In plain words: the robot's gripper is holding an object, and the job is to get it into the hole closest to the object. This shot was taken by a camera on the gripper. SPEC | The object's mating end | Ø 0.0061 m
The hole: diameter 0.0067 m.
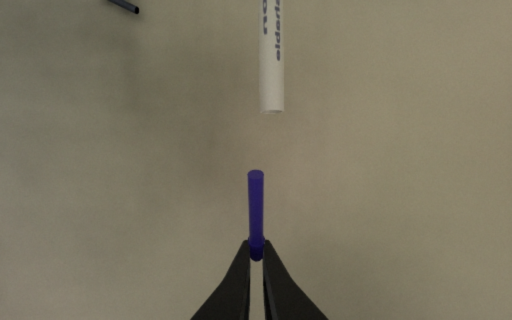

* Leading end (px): [255, 174]
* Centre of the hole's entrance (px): [271, 111]
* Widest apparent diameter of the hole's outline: 20 px
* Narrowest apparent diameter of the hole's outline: 3 px
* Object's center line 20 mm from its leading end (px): [256, 213]
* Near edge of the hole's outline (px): [272, 110]
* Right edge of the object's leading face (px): [263, 174]
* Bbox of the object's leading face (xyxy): [247, 169, 263, 179]
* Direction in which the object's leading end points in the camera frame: [-0.01, -0.85, -0.53]
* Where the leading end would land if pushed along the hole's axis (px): [254, 113]
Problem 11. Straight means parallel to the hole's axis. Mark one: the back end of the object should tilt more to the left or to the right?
right
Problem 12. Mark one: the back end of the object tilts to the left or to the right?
left
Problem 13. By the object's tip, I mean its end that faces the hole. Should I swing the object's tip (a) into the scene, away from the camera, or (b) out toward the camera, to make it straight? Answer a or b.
a
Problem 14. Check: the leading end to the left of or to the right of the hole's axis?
Left
